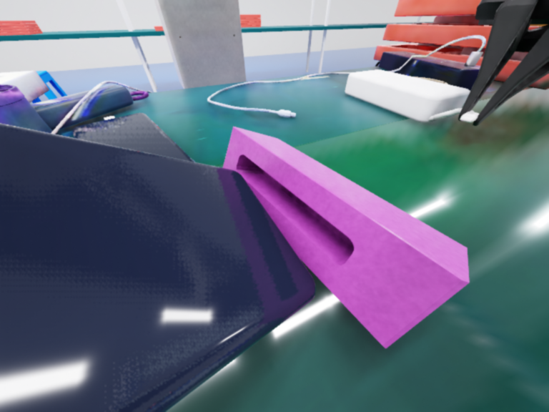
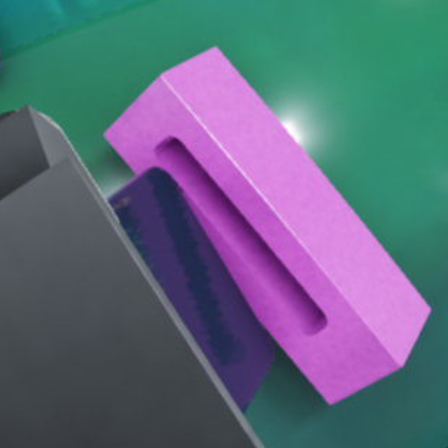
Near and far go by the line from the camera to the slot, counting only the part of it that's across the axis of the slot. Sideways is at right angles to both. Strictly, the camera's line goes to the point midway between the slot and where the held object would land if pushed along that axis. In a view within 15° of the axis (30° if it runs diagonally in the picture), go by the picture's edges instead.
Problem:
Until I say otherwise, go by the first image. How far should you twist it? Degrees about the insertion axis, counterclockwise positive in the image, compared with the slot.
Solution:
+12

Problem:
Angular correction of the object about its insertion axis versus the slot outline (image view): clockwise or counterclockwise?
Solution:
counterclockwise

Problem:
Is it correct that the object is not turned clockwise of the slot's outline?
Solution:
No

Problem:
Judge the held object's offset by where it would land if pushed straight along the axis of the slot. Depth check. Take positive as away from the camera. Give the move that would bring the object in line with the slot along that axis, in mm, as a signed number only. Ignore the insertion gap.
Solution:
-7.9

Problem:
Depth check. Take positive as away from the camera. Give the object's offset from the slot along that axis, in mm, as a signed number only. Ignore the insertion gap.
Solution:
+7.9

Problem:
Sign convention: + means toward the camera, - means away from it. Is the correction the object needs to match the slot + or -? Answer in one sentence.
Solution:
The correction is +.

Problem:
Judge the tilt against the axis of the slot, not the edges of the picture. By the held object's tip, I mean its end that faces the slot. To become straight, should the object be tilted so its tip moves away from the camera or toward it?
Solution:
It should be tilted so its tip moves toward the camera.

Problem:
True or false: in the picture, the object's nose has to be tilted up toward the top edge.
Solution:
True

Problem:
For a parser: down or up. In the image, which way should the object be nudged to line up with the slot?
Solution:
up
